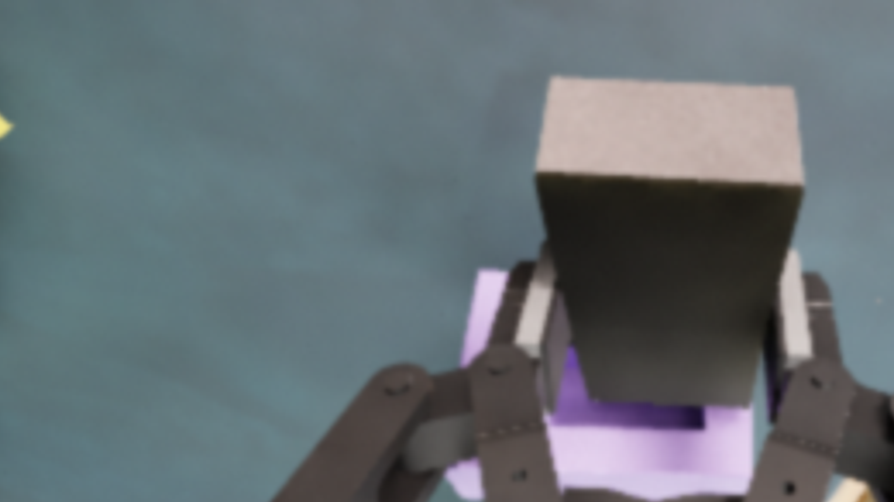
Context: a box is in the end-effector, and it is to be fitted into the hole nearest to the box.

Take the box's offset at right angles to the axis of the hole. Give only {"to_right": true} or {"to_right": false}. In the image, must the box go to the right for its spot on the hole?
{"to_right": false}

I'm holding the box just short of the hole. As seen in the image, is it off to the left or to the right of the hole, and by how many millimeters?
To the right, 14.8 mm

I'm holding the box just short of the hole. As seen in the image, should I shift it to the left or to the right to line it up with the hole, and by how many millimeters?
To the left, 14.8 mm

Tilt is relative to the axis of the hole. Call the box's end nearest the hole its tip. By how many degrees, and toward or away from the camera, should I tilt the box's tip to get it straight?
4 degrees, toward the camera.

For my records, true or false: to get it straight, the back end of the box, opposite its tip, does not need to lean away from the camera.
False

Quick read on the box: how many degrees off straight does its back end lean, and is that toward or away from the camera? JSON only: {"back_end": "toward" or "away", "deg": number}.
{"back_end": "toward", "deg": 4}
